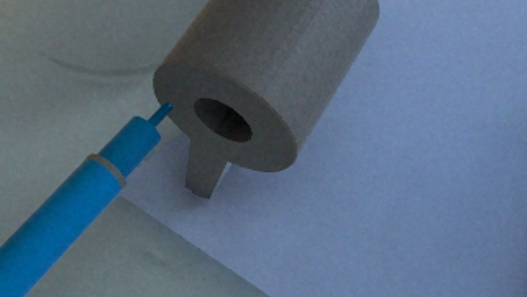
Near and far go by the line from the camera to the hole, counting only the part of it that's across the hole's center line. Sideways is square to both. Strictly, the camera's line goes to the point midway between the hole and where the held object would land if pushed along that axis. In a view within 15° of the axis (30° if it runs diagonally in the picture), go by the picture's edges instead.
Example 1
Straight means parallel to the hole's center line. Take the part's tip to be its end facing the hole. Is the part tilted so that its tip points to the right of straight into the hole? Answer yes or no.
yes
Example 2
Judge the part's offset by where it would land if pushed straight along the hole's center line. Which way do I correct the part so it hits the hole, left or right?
right
